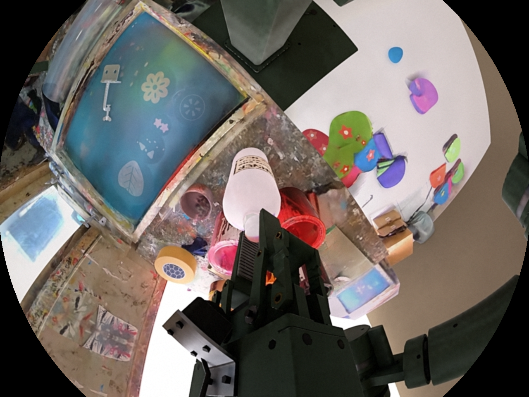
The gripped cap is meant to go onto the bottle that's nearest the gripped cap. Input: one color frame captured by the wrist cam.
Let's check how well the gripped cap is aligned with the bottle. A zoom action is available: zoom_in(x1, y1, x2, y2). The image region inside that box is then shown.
zoom_in(210, 150, 310, 250)
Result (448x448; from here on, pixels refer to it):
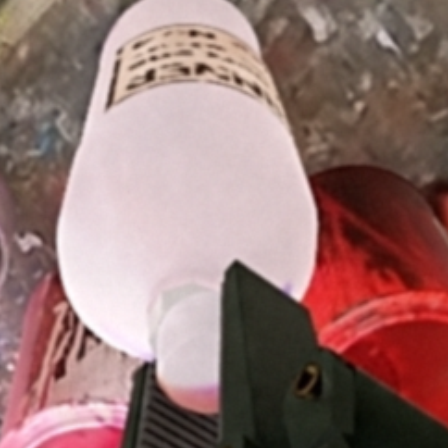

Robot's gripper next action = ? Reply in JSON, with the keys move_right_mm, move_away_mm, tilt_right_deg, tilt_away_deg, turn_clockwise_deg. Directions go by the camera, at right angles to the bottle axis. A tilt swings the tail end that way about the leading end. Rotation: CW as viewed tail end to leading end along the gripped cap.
{"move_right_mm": -5.6, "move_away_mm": 6.1, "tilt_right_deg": 2, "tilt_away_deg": 1, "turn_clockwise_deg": 0}

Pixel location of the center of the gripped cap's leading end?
[213, 335]

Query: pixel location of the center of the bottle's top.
[192, 343]

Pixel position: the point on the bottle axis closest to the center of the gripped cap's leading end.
[192, 356]

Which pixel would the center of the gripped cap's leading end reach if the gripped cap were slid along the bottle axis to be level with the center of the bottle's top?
[212, 322]
